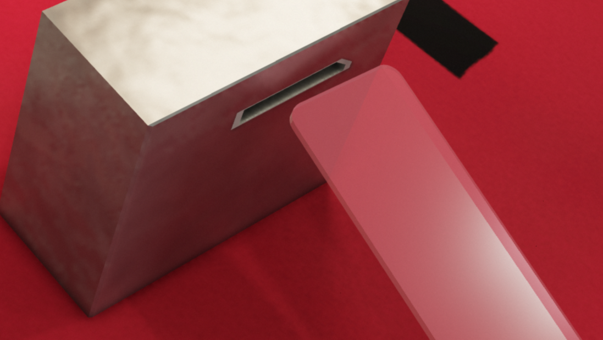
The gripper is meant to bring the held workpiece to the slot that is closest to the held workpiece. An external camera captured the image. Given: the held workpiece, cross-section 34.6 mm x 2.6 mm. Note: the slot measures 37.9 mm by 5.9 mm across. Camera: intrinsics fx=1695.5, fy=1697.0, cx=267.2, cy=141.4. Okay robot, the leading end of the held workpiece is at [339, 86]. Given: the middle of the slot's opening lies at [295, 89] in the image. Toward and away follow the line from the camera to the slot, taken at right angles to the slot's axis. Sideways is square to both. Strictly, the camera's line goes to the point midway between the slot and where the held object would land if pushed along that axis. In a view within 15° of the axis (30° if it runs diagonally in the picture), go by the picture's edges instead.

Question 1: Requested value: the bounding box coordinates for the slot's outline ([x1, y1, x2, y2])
[240, 63, 345, 123]
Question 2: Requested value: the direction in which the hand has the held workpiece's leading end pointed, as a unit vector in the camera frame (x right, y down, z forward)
[-0.52, -0.81, 0.28]
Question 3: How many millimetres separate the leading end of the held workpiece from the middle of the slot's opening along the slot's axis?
7.2 mm
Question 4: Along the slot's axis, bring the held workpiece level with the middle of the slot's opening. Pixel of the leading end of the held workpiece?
[320, 67]
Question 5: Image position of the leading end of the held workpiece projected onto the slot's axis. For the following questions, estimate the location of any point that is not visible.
[313, 108]
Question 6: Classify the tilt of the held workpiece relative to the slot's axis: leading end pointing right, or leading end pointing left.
right
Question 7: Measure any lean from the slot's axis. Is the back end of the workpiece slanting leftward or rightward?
It slants leftward.
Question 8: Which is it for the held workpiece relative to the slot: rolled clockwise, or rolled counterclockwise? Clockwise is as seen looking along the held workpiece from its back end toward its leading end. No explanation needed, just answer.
counterclockwise
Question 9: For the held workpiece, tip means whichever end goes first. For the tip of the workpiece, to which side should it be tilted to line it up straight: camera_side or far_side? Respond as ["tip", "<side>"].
["tip", "far_side"]
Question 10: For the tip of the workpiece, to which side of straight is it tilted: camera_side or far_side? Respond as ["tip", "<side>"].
["tip", "camera_side"]
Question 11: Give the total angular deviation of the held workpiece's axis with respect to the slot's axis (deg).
11°
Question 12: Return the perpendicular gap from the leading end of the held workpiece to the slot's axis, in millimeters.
8.9 mm
